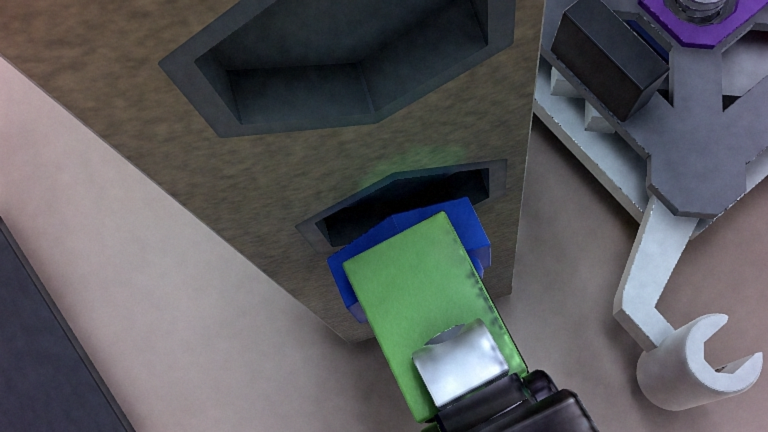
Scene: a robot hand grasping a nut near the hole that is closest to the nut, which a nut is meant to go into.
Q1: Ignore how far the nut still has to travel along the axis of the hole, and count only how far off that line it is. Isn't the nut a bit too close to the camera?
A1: No
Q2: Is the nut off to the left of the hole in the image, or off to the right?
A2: It's off to the left.
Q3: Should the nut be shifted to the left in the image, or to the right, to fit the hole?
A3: It should be shifted to the right.
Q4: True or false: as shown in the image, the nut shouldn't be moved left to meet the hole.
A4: True
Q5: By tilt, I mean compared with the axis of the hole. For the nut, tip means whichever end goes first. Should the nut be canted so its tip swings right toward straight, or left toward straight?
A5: Right
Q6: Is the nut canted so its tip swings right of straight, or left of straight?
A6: Left
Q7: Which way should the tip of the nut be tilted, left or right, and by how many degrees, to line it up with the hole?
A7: Right, 6.7 degrees
